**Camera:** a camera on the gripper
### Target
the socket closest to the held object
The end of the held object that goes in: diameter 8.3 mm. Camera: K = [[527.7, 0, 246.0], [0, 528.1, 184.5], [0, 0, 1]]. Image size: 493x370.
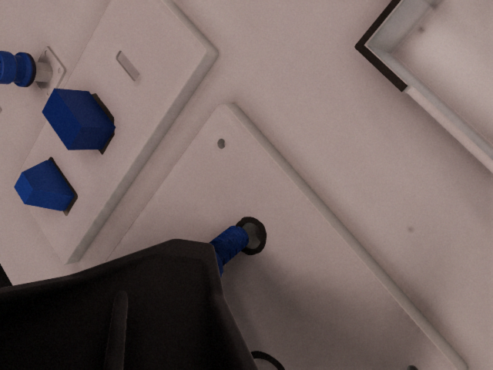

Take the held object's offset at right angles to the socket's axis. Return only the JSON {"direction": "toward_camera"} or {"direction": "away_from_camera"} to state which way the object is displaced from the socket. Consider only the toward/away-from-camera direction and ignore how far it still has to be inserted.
{"direction": "away_from_camera"}
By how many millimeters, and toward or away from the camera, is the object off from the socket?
3.2 mm away from the camera.
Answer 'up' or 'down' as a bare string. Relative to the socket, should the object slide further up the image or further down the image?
down
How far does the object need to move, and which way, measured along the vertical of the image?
0.8 mm toward the bottom
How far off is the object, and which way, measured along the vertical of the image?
0.8 mm toward the top
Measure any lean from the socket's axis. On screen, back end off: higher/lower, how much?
Lower, 15°
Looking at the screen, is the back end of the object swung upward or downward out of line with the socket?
downward
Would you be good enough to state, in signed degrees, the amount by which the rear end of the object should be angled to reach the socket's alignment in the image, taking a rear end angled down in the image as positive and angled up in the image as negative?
-15°
